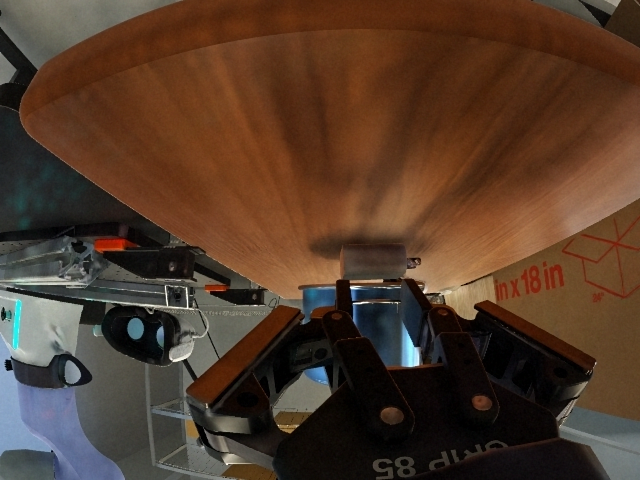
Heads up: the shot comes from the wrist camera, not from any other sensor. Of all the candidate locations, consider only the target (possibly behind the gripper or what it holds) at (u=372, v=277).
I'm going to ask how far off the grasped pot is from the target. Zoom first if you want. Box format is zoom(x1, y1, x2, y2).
zoom(230, 190, 450, 410)
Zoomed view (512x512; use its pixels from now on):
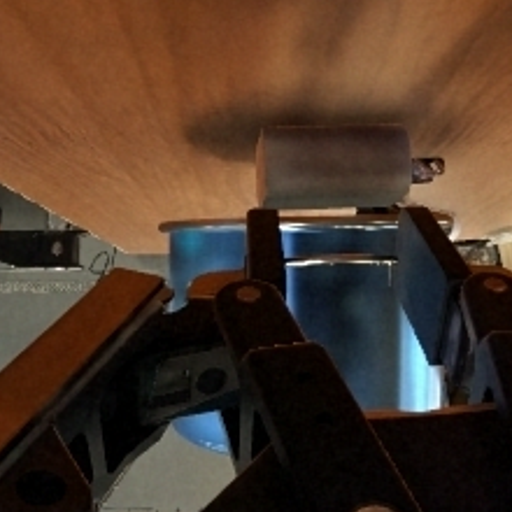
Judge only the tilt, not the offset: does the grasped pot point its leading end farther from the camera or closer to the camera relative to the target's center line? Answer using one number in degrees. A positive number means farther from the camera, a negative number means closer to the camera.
-5.7
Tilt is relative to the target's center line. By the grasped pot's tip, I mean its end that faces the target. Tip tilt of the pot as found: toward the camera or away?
As found, the tip is tilted 5.7° toward the camera.
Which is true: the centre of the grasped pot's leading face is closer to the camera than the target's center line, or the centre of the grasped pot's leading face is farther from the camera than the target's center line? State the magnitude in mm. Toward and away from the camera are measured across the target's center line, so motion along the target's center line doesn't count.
Unclear from this view: probably between 5.0 mm closer and 15.0 mm farther. A closer look or another angle would help.
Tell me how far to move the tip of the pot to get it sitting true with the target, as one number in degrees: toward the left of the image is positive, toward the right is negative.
2.0°
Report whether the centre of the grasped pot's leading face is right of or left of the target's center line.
left
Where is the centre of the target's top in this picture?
(331, 203)
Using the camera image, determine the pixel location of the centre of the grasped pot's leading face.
(305, 222)
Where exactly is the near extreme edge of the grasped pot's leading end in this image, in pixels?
(301, 215)
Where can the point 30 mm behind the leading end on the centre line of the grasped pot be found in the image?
(306, 312)
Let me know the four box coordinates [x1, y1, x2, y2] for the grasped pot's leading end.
[158, 213, 453, 226]
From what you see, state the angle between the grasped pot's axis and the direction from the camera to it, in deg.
88.0°
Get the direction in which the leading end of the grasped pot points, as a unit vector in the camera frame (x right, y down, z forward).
[0.00, -0.98, 0.19]
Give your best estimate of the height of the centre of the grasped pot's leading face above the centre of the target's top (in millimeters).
5.9 mm
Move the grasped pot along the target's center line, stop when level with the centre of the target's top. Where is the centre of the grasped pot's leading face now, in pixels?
(305, 204)
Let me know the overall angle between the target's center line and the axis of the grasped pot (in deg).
6.1°
